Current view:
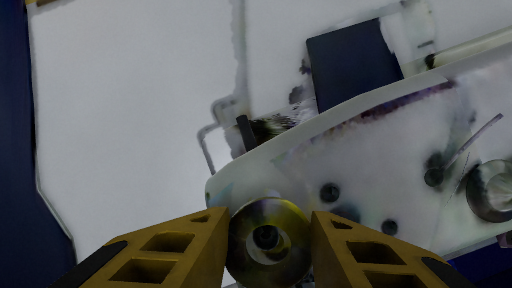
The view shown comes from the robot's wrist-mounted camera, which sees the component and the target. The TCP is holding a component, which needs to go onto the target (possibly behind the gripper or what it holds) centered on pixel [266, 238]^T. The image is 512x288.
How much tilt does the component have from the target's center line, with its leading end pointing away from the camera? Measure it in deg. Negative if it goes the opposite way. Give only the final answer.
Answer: -2
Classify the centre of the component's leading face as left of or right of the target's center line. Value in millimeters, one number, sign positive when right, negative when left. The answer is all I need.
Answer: 0
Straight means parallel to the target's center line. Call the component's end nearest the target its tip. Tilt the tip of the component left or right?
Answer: Left
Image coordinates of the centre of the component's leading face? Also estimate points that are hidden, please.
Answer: [267, 241]
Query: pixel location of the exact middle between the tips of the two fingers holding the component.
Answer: [269, 220]
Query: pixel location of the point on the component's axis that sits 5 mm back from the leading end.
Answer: [267, 247]
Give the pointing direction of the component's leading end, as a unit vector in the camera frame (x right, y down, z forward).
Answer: [0.07, -0.06, 1.00]
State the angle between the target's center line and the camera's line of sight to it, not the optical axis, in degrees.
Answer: 22
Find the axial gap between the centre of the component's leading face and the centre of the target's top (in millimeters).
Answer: 4
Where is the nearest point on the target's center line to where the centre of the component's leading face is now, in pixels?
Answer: [267, 242]
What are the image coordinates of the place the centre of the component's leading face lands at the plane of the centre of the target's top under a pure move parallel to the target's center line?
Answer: [266, 237]
